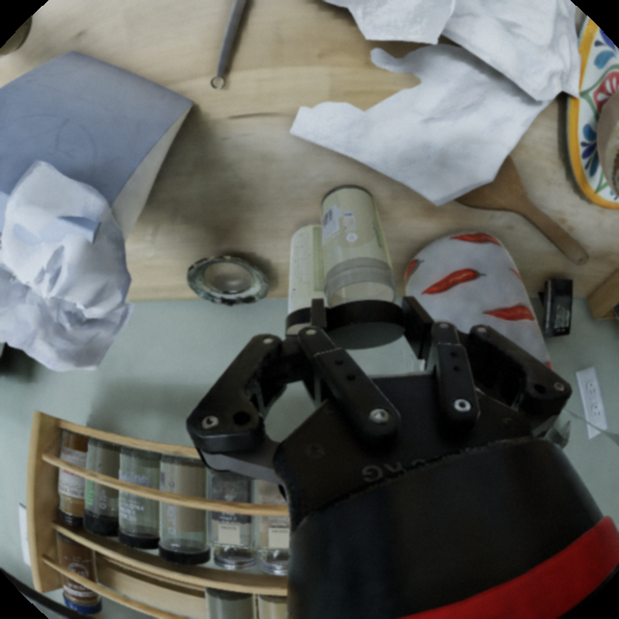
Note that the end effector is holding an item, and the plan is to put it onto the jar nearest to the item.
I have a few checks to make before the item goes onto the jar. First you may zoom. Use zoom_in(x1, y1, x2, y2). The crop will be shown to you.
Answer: zoom_in(250, 200, 400, 350)
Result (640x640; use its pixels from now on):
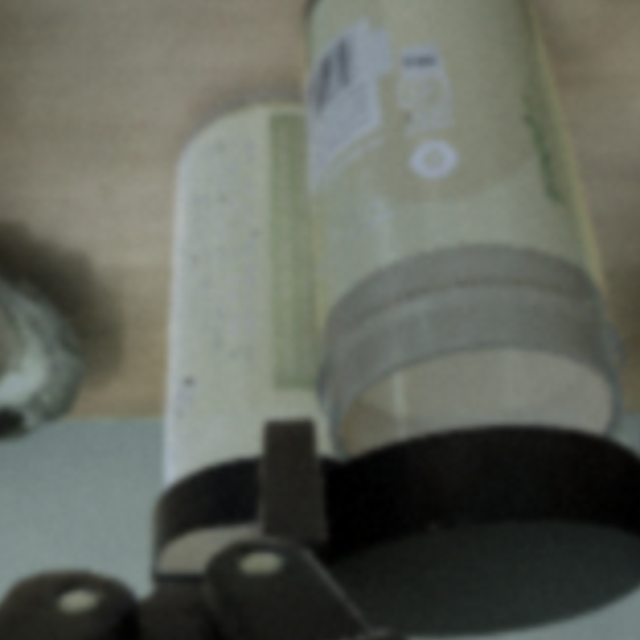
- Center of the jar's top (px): (478, 430)
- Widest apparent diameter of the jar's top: 304 px
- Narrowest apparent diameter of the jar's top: 158 px
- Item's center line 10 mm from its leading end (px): (481, 569)
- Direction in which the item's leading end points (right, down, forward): [-0.03, -0.91, 0.42]
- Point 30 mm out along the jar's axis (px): (499, 610)
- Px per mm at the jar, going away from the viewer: 3.3
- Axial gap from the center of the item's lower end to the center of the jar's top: 14.7 mm
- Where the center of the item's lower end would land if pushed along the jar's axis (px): (464, 418)
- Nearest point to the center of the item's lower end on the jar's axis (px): (488, 515)
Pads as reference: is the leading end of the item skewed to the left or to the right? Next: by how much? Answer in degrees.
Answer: 0 degrees
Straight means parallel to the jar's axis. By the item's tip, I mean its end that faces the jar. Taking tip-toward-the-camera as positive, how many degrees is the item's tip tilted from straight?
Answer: 5 degrees
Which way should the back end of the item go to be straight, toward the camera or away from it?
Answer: Toward the camera, by 5°.
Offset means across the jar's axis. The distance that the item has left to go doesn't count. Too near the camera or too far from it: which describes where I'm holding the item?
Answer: Too near the camera.
